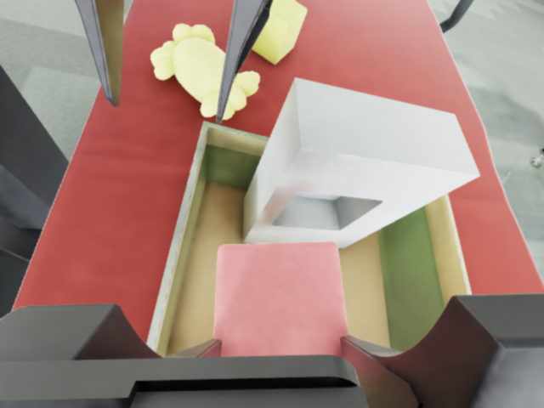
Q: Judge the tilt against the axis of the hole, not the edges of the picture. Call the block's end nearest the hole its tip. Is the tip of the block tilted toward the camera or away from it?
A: toward
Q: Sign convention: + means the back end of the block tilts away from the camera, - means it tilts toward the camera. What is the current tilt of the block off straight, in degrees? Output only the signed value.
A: +3
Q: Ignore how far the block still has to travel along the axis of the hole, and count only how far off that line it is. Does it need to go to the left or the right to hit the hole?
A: right
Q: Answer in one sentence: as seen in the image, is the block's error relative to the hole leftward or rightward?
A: Its error is leftward.
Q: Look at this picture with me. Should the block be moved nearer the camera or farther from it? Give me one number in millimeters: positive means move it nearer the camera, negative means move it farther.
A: -26.8 mm
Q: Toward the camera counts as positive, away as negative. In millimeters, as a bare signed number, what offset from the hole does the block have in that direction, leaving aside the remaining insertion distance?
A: 26.8
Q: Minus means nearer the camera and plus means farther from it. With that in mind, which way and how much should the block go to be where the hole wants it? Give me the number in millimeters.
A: +26.8 mm
